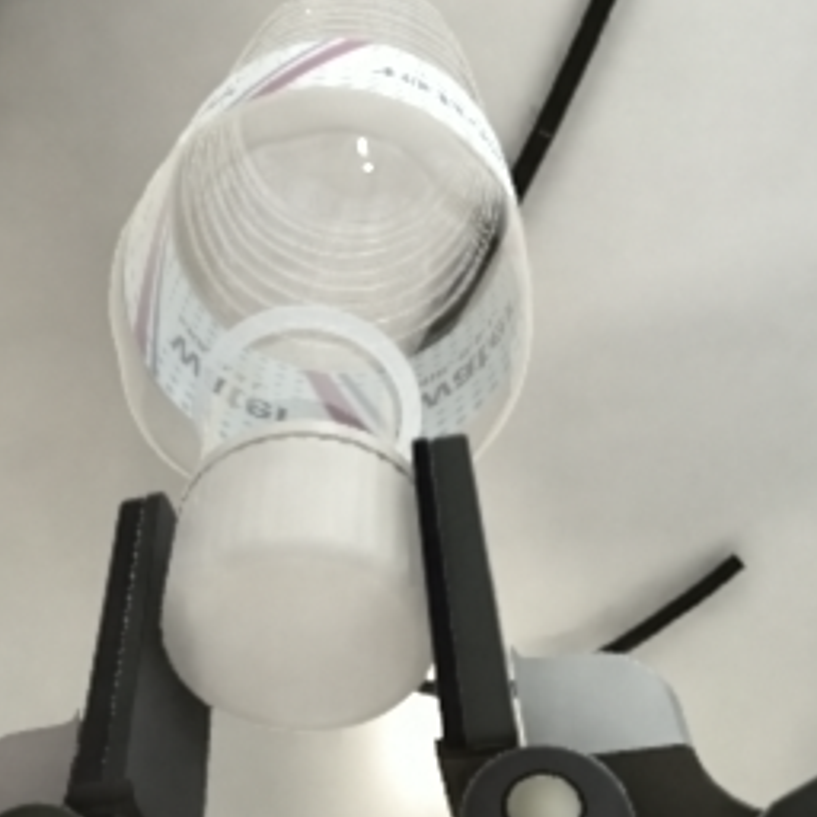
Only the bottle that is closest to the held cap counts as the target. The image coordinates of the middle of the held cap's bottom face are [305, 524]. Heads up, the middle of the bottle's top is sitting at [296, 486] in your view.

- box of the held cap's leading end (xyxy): [180, 419, 432, 615]
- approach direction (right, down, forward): [0.10, -0.49, 0.86]
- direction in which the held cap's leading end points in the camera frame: [0.06, -0.58, 0.81]
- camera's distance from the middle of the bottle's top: 12.4 cm
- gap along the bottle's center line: 4.6 mm
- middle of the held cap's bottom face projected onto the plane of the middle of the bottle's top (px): [308, 501]
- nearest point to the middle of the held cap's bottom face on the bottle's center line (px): [292, 508]
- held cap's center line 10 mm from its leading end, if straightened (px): [298, 578]

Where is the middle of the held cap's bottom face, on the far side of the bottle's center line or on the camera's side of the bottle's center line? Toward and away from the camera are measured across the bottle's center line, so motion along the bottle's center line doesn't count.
far side

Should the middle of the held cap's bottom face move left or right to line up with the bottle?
left

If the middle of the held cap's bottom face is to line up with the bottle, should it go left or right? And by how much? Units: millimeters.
1.6 mm left

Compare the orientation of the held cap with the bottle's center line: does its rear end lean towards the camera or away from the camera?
away

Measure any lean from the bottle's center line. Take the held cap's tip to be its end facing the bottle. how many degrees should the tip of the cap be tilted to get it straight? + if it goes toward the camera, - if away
-5.5°

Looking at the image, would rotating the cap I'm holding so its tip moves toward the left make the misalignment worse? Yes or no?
Yes
